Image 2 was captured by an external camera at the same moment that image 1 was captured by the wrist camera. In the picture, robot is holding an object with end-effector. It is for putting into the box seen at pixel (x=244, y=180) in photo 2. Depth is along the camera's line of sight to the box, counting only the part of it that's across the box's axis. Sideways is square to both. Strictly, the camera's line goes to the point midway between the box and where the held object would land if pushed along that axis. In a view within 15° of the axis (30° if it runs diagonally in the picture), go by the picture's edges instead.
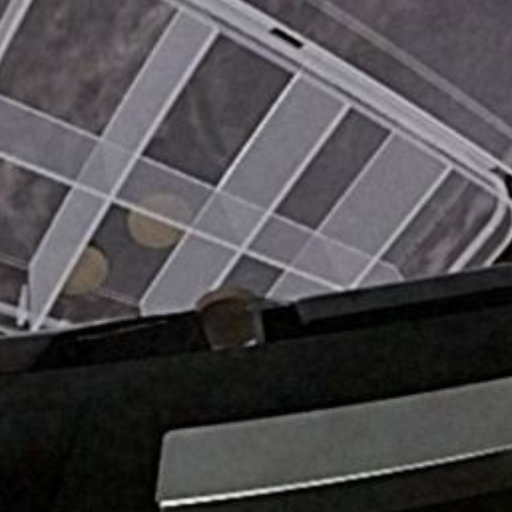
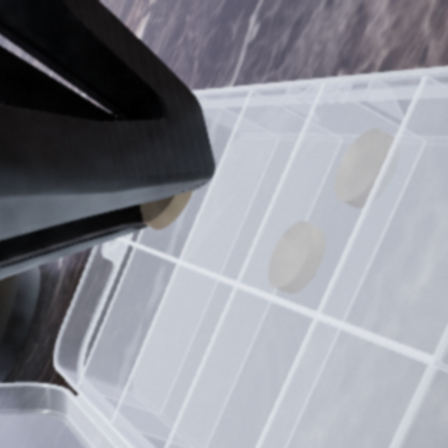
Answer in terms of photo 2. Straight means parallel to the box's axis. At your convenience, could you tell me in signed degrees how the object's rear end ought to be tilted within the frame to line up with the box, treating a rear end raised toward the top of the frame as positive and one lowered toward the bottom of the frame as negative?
-7°

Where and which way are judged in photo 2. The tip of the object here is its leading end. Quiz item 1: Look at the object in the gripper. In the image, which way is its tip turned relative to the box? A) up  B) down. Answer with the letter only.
B

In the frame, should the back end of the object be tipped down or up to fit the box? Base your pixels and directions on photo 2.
down

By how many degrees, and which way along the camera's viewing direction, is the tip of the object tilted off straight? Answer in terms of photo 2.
7° away from the camera

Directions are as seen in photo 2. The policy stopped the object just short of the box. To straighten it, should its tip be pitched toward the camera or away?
Its tip should be pitched toward the camera.

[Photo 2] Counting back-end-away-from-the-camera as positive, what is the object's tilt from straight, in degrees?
-7 degrees

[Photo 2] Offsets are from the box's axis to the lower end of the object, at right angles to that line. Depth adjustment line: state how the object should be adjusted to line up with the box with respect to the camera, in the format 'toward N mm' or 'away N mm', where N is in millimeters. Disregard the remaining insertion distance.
toward 14.0 mm

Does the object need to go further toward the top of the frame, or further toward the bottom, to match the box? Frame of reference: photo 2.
Further toward the top
